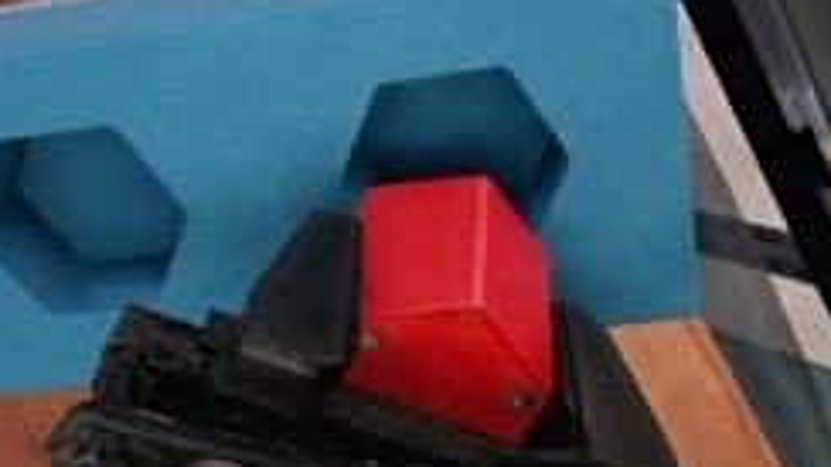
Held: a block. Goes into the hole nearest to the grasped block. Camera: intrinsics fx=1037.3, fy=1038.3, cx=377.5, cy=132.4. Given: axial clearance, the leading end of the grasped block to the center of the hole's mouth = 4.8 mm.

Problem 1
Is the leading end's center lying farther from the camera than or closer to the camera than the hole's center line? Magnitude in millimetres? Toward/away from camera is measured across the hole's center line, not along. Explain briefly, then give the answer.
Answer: Leading end at [440, 263], hole at [455, 173]
Gap along the axis ≈ 4.8 mm
Pushed straight in, it lands at [440, 251]
Its miss has a component of 78.6 px farther from the camera
Scale that way ≈ 4.46 px/mm
Offset = 78.6 / 4.46 = 17.6 mm
Answer: farther, 17.6 mm

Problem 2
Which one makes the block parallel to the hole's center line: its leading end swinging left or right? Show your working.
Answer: Leading end at [440, 263]
30 mm back along its center line: [430, 366]
If it were straight, that would be at [438, 351]
The difference has a component of 7.5 px left
At about 5.78 px/mm, that's 7.5 / 5.78 = 1.3 mm
Its back end leans asin(1.3 / 30) = 2° that way, so its leading end points right
Answer: left

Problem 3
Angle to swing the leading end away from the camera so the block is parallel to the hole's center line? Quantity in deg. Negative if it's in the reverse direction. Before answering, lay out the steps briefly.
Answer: Leading end at [440, 263]
30 mm back along its center line: [430, 366]
If it were straight, that would be at [438, 351]
The difference has a component of 15.1 px farther from the camera
At about 4.83 px/mm, that's 15.1 / 4.83 = 3.1 mm
Its back end leans asin(3.1 / 30) = 6° that way, so its leading end points closer to the camera
Answer: 6

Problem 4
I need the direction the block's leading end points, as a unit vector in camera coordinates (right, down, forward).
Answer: [0.11, -0.48, 0.87]

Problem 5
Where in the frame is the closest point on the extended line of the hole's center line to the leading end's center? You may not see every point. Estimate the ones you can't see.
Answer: [455, 183]
